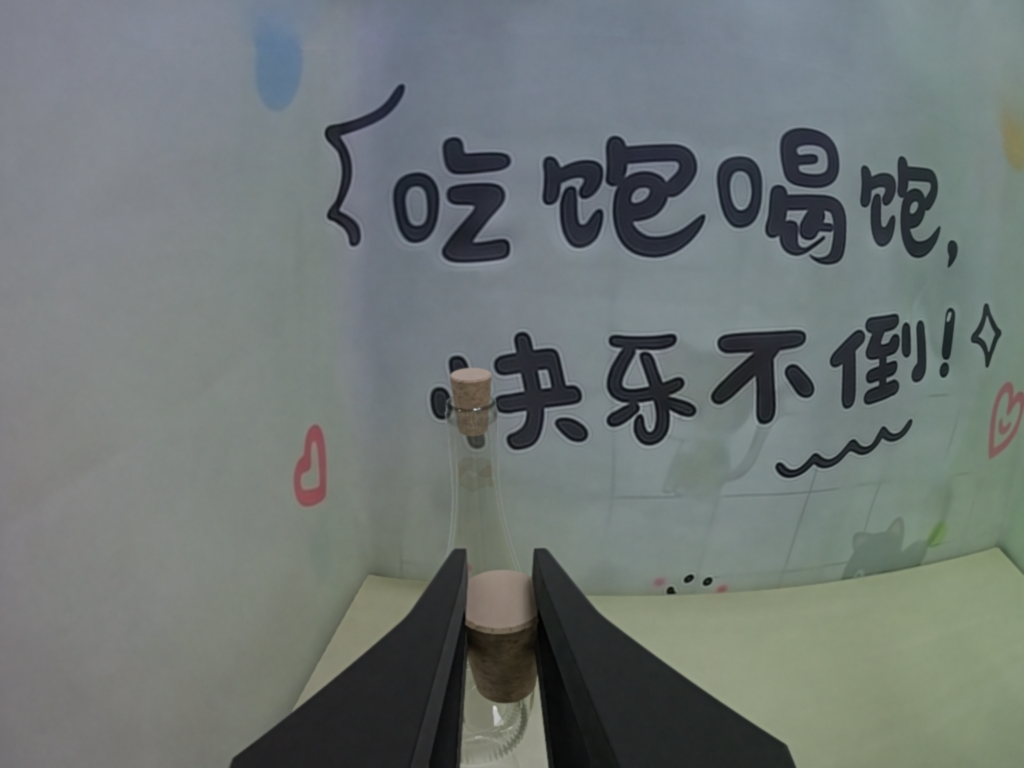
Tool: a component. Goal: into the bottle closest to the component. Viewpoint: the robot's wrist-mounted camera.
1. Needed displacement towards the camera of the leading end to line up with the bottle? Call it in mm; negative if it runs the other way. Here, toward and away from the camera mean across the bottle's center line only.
3.8
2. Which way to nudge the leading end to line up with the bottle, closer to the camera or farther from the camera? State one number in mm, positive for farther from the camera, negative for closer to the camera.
-3.8
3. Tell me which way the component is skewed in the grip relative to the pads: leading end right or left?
right
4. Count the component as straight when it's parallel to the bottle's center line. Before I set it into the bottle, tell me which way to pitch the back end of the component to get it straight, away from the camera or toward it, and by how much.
Toward the camera by 4.3°
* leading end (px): (505, 682)
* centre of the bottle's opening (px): (469, 698)
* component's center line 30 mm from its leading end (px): (501, 607)
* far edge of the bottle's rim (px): (467, 667)
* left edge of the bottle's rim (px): (428, 700)
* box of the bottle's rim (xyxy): [428, 667, 509, 731]
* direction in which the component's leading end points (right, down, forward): [0.03, 0.96, 0.26]
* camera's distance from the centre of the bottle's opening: 13.4 cm
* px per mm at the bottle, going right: 3.7
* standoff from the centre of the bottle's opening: 1.4 mm
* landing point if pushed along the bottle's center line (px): (505, 684)
